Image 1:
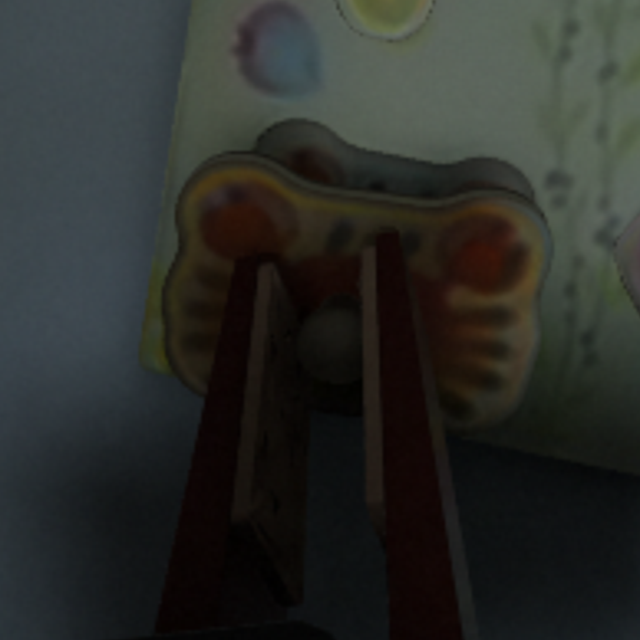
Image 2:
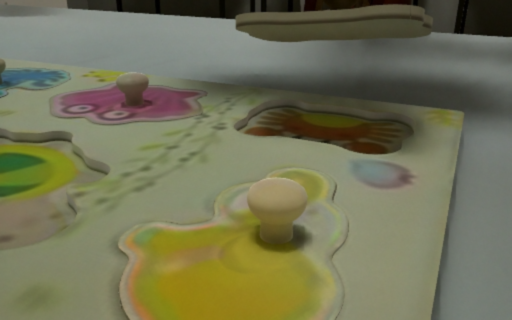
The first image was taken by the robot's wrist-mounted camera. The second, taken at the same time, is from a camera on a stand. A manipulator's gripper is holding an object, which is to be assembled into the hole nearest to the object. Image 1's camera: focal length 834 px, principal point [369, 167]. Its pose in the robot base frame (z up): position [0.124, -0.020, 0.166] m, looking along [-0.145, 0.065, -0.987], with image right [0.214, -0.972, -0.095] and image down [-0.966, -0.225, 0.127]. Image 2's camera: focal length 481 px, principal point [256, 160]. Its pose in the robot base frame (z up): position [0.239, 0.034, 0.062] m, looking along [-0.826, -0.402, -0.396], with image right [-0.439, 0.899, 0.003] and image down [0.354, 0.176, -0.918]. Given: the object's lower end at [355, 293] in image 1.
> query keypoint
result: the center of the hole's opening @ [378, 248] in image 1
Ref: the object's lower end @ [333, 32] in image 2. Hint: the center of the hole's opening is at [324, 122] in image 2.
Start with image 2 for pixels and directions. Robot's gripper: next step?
Swing the object's rear end 16 deg closer to the camera, pivoting on its leading end. Turn it 3 deg clockwise, as seen from its rear end. Move the object 1.0 mm left. Then slide it straight in.
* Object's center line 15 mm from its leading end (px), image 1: [349, 349]
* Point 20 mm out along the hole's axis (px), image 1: [368, 274]
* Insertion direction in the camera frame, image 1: [0.10, -0.13, 0.99]
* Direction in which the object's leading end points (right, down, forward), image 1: [0.04, -0.39, 0.92]
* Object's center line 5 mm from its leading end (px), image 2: [334, 16]
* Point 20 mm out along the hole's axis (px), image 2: [328, 66]
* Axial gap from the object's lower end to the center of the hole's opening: 31.0 mm
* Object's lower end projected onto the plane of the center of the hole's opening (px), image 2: [327, 122]
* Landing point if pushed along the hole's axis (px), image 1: [373, 249]
